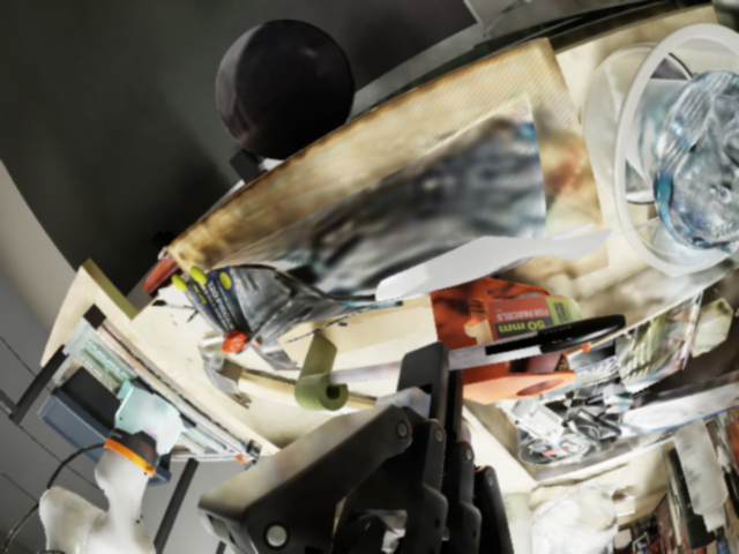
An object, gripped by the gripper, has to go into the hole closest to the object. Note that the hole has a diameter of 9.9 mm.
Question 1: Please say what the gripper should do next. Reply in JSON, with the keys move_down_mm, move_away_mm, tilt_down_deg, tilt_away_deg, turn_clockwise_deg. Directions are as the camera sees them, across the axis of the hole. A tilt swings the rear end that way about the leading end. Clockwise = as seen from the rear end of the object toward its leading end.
{"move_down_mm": 8.5, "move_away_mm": -1.4, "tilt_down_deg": 0, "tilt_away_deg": -1, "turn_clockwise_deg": 0}
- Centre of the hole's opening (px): (333, 391)
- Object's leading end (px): (334, 377)
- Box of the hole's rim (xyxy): [326, 383, 340, 400]
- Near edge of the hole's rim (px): (326, 392)
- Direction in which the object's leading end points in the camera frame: [-0.67, 0.30, 0.68]
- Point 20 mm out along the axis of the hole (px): (354, 390)
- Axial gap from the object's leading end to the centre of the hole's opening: 1.0 mm
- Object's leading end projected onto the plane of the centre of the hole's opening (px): (333, 377)
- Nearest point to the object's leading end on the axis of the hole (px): (334, 391)
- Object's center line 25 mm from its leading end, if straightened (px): (361, 373)
